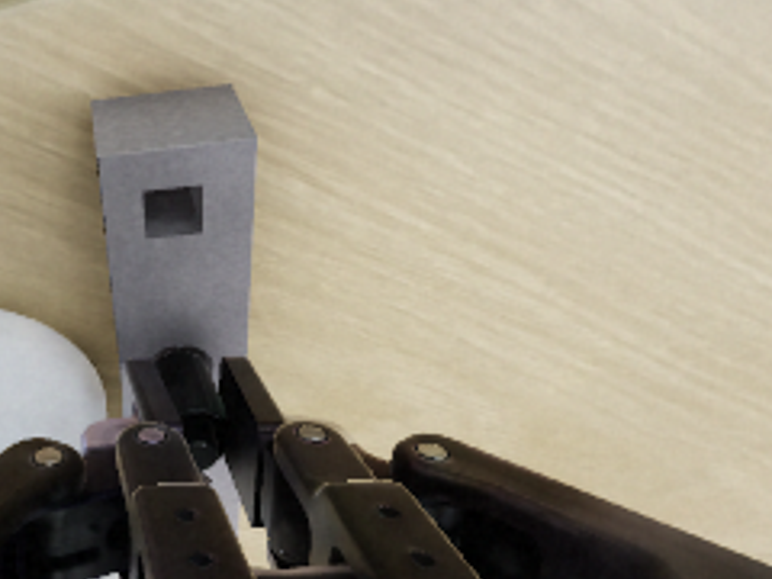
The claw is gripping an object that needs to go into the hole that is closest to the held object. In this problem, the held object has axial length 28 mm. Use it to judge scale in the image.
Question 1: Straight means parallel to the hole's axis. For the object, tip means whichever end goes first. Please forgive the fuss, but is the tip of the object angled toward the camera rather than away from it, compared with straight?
No

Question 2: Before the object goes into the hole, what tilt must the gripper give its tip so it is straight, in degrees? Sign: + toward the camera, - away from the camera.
+7°

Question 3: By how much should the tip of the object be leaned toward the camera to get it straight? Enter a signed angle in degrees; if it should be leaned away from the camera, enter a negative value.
7°

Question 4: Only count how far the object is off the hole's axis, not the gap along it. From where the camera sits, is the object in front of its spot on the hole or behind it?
in front

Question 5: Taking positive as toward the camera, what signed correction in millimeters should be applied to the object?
-4.0 mm

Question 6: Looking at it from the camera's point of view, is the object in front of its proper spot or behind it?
front
